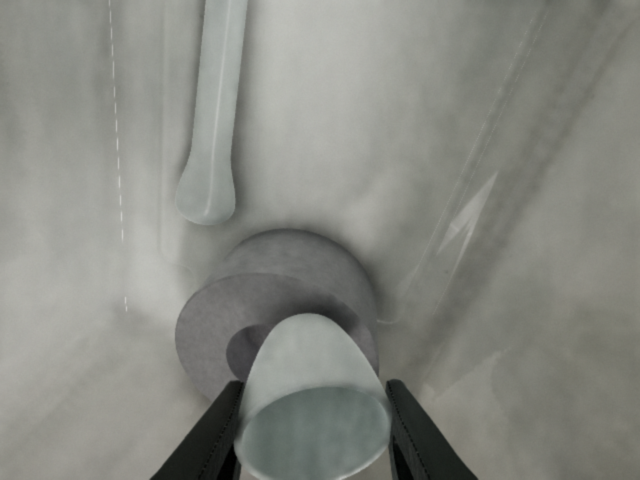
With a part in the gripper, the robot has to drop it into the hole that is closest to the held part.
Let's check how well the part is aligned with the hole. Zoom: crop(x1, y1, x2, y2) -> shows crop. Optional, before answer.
crop(160, 110, 530, 480)
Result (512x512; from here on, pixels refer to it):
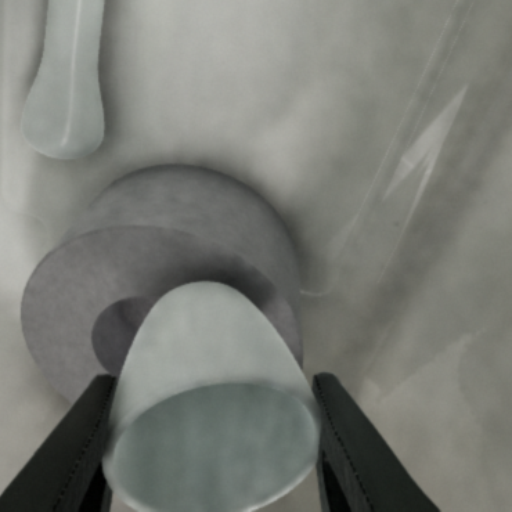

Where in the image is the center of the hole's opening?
(157, 350)

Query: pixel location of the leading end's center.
(200, 320)

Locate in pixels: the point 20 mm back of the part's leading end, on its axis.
(208, 381)

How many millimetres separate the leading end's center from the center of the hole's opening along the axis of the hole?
4.9 mm

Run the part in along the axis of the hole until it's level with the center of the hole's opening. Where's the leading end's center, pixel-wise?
(203, 307)

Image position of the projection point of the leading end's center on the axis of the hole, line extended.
(152, 363)

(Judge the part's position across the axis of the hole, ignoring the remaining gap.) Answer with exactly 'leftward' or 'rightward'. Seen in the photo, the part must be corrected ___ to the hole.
leftward

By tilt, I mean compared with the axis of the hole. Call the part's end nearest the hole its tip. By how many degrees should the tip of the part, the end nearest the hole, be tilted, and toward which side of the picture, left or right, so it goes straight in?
15° to the right

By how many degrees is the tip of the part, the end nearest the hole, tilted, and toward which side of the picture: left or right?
15° to the left

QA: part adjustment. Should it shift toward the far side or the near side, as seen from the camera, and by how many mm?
Far side, 21.5 mm
